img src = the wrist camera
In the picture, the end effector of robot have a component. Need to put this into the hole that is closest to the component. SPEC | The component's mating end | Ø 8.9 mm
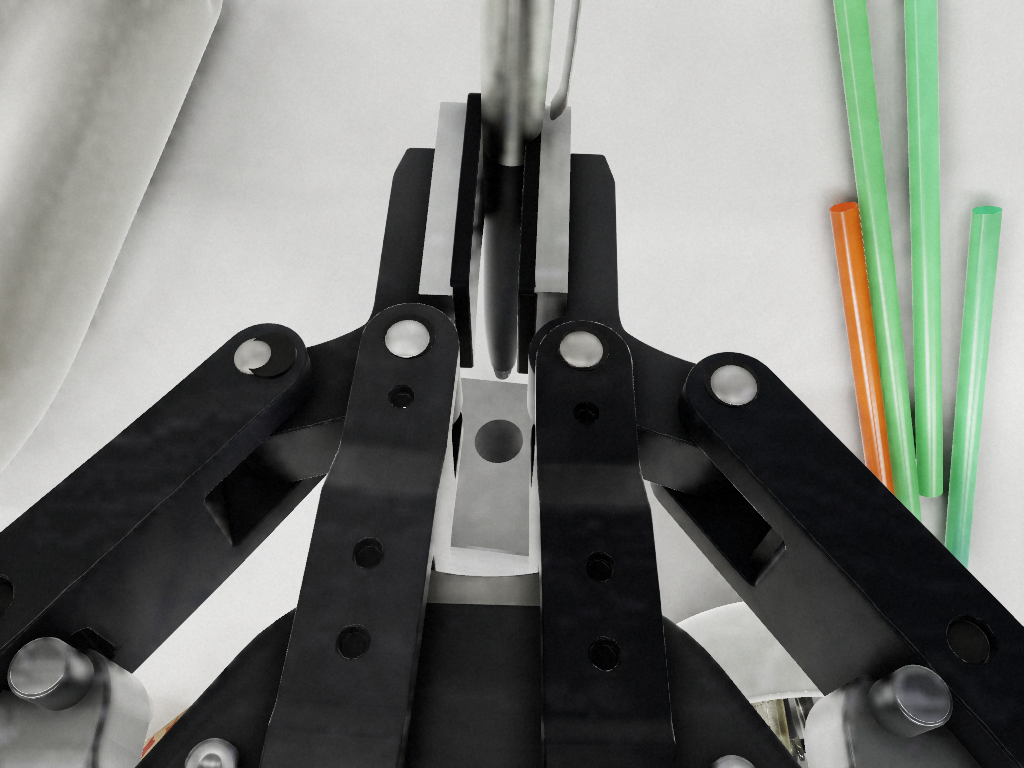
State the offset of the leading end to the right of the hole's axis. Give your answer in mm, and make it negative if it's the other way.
3.6

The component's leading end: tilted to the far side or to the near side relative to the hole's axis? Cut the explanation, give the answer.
far side

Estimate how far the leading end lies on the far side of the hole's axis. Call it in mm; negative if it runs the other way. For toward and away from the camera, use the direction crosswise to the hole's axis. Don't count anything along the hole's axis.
5.8

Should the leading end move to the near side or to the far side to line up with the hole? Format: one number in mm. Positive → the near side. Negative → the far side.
5.8

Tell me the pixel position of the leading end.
(502, 374)

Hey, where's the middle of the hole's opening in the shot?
(498, 440)

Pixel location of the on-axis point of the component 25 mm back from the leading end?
(504, 318)

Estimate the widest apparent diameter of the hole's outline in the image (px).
49

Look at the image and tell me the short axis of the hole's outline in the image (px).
43

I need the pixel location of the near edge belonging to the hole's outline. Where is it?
(502, 462)

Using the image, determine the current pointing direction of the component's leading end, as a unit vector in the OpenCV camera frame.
[-0.03, 0.45, 0.89]

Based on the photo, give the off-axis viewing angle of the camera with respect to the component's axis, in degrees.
27.4

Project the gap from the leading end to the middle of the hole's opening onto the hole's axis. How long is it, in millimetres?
22.0 mm

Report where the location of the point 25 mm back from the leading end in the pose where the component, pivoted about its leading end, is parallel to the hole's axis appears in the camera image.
(492, 312)

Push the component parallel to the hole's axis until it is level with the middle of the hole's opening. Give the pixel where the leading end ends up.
(509, 418)
